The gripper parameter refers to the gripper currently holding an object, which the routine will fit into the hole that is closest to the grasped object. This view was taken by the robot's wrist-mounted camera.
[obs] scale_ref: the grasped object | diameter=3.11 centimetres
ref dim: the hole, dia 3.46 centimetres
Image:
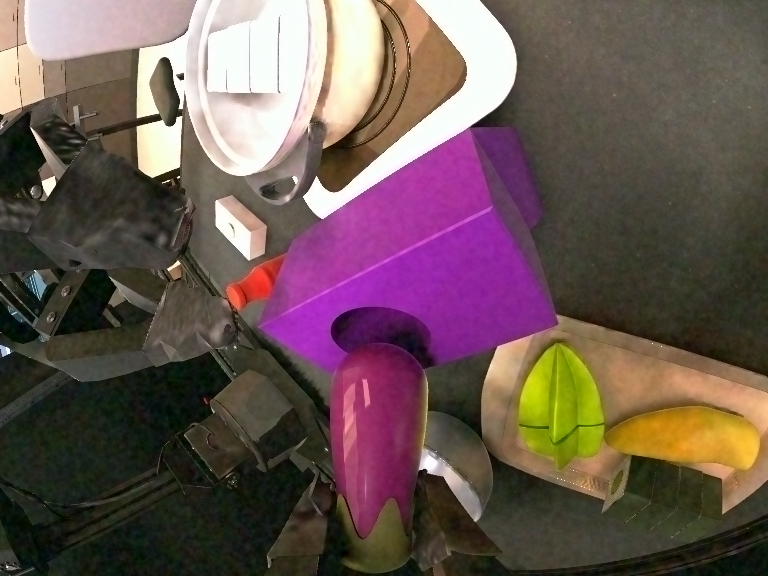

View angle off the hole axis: 57.1°
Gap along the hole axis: 2.7 mm
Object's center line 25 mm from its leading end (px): x=378, y=419
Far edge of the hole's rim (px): x=377, y=362
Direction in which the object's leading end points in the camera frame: [0.03, -0.87, 0.49]

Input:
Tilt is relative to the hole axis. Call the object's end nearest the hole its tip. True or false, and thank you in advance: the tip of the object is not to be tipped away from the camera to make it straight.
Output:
False
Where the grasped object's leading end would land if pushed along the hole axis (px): x=382, y=338
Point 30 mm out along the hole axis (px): x=370, y=421
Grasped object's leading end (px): x=381, y=345
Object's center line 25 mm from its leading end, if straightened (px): x=373, y=414

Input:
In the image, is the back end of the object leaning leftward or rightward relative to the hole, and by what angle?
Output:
Rightward, 4.1°

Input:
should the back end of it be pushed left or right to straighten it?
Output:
left
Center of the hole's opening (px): x=380, y=338
